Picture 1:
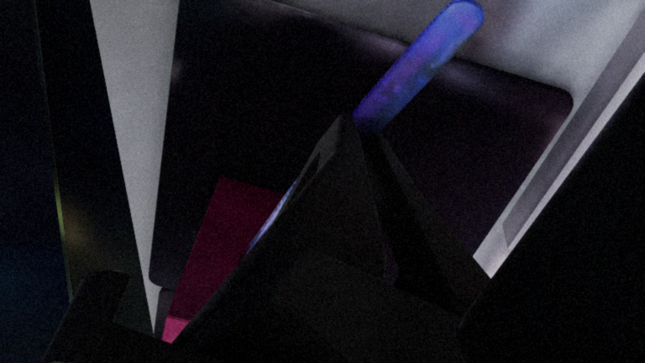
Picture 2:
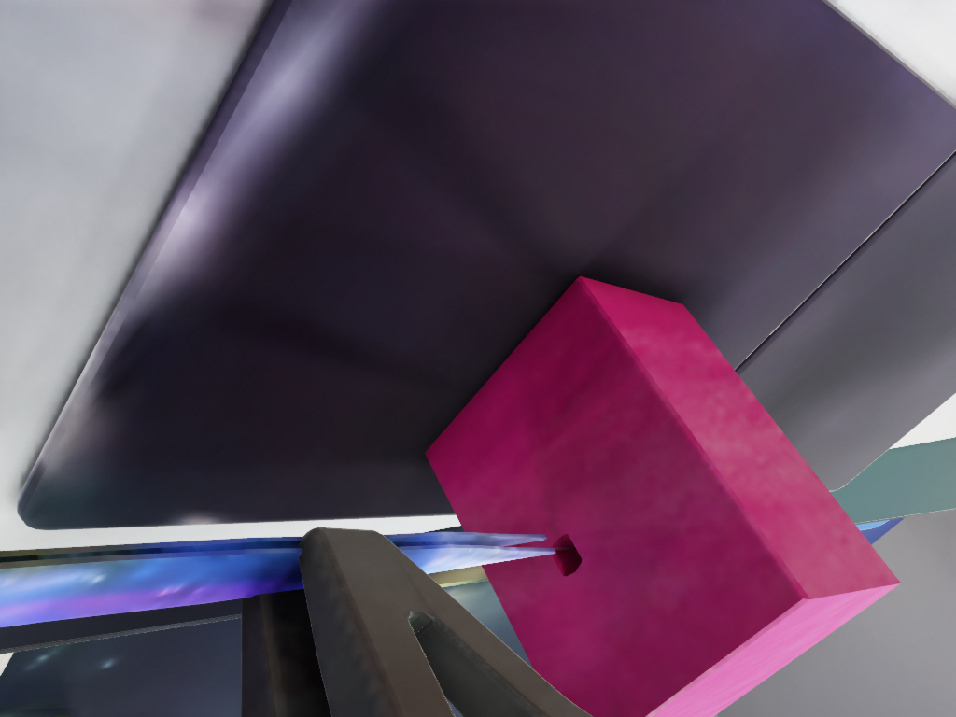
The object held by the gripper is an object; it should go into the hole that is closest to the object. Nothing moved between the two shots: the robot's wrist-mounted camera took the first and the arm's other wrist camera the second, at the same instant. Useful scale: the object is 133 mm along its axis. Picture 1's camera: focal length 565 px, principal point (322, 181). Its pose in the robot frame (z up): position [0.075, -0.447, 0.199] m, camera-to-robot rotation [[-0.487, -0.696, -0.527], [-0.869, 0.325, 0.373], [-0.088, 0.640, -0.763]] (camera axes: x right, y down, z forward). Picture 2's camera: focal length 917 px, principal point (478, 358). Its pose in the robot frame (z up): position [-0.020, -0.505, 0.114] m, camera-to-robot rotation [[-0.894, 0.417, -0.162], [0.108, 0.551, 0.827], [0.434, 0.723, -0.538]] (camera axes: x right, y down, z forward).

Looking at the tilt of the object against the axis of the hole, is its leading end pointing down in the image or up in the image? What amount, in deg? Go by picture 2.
Up, 1°
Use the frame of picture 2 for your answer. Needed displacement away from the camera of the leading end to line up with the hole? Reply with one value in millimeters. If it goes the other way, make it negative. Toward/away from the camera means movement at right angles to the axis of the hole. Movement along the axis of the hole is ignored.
-2.2
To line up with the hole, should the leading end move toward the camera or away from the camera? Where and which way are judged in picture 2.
Toward
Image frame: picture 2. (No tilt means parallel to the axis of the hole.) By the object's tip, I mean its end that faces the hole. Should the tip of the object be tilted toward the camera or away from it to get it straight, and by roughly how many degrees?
Toward the camera, 17°
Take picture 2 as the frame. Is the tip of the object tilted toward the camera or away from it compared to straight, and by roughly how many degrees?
Away from the camera, 17°
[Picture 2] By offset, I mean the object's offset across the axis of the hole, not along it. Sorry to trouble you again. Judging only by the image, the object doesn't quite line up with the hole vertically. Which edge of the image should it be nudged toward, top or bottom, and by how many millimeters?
Bottom, 2.6 mm
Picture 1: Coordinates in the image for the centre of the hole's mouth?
(246, 259)
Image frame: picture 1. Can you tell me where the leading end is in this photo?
(248, 249)
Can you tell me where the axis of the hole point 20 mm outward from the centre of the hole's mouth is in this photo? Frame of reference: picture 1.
(257, 225)
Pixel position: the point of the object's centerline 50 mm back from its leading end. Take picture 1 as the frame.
(307, 185)
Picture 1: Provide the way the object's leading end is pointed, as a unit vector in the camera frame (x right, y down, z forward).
[-0.49, 0.51, 0.71]
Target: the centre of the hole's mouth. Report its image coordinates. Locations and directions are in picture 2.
(565, 556)
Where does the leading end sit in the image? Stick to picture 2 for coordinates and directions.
(549, 544)
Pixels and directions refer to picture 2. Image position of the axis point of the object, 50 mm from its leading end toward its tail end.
(424, 555)
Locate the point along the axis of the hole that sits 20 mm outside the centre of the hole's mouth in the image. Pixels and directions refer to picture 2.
(498, 560)
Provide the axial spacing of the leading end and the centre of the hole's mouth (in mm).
2.4 mm
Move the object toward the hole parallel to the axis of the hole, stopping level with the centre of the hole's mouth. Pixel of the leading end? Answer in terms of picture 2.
(556, 543)
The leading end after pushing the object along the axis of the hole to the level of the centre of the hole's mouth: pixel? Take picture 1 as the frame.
(246, 252)
